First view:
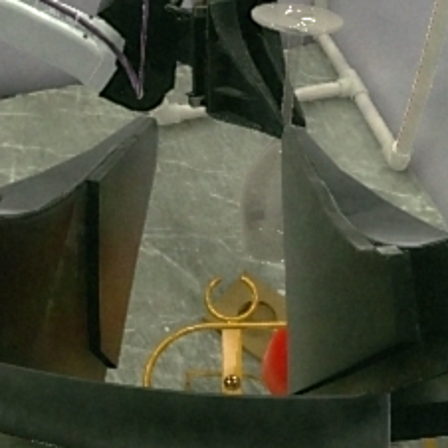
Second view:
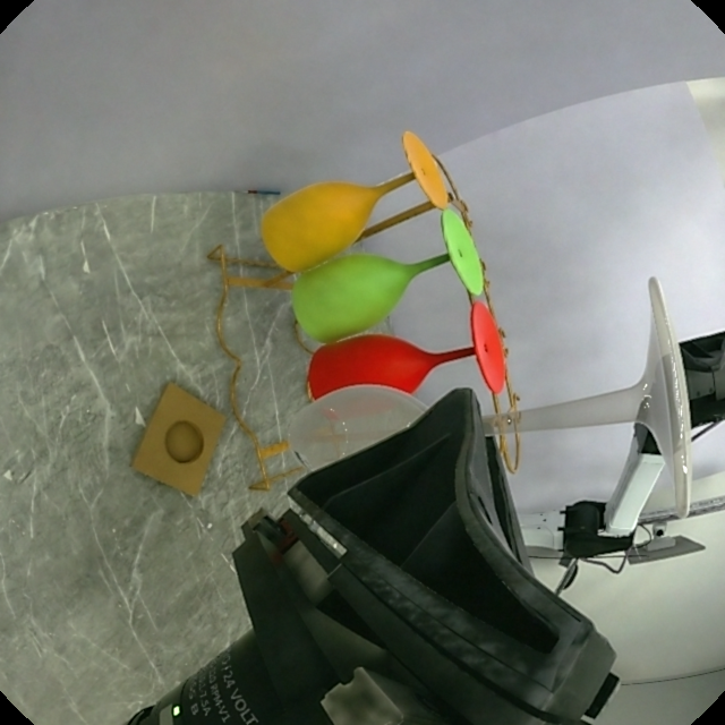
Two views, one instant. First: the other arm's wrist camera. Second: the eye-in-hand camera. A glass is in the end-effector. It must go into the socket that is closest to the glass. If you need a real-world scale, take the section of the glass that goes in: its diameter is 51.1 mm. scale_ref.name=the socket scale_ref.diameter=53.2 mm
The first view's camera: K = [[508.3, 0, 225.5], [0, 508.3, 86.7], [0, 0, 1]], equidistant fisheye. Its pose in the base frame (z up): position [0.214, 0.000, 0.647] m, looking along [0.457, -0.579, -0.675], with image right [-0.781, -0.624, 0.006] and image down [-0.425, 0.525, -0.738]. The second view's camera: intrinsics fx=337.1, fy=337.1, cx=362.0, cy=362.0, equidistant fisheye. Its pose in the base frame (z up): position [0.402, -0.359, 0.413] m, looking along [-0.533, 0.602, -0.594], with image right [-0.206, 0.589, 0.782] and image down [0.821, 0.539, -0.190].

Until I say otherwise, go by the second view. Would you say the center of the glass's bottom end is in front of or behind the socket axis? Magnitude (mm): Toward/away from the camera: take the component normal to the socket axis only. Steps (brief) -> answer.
The second view: leading end at [318, 437], socket at [184, 442]
The first view: leading end at [267, 245], socket at [256, 318]
Let g be the gap along the axis, d the offset away from the second view's camera, and s the offset downward in the second view
s ≈ -0.9 mm
In the second view it looks 93.8 mm out along the axis: 0.37 g + 0.93 d = 93.8
In the first view it looks 67.7 mm out along the axis: 0.37 g - 0.93 d + 0.05 s = 67.7
Solving: g = 218.3 mm, d = 14.0 mm
Final answer: 14.0 mm behind
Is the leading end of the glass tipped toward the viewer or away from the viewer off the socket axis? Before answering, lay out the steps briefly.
Leading end at [318, 437]
50 mm back along its center line: [356, 435]
If it were straight, that would be at [374, 433]
The difference has a component of 15.4 px toward the viewer
At about 1.01 px/mm, that's 15.4 / 1.01 = 15.2 mm
Its back end leans asin(15.2 / 50) = 18° that way, so its leading end points away from the viewer
Final answer: Away
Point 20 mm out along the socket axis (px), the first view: [257, 312]
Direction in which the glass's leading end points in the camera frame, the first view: [-0.07, 0.90, 0.42]
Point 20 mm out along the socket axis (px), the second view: [190, 442]
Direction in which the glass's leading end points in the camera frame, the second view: [-0.56, 0.22, 0.80]
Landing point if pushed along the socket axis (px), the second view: [195, 441]
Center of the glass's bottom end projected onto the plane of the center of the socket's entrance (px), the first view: [254, 328]
